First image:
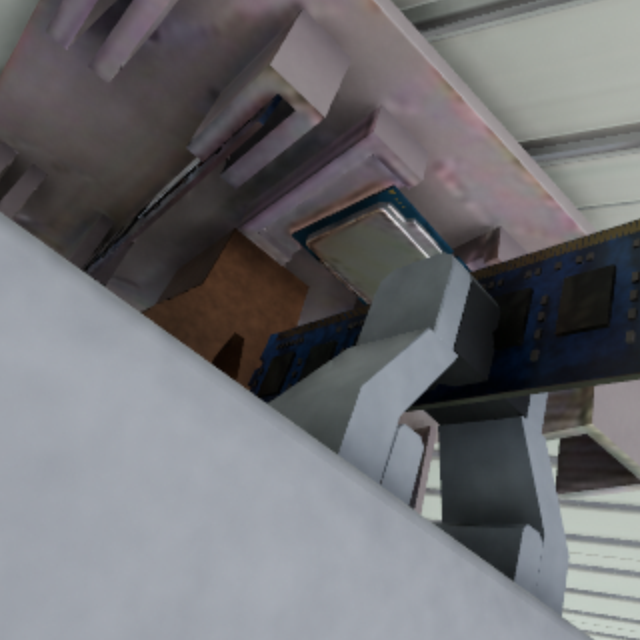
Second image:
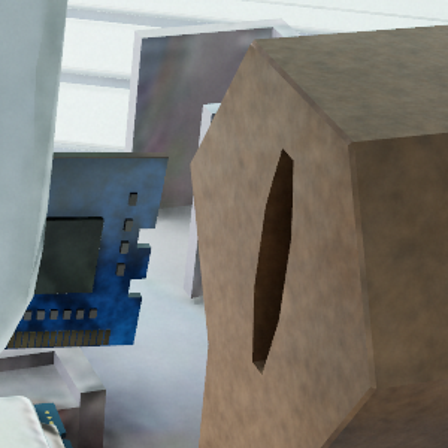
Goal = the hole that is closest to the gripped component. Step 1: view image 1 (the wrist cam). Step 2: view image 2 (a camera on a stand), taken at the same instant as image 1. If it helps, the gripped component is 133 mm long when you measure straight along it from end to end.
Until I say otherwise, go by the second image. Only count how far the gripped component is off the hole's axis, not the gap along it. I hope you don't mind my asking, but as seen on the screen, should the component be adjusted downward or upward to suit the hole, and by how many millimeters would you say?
Downward, 4.0 mm
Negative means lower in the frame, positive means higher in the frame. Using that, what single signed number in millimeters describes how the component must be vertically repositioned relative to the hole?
-4.0 mm
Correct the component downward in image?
Yes
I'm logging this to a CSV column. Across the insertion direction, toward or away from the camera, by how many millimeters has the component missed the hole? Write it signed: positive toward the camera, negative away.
2.6
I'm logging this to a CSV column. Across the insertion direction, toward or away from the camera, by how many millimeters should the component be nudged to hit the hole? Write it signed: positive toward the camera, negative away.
-2.6
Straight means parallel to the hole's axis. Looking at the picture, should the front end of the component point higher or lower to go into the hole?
higher
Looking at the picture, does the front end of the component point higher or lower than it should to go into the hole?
lower
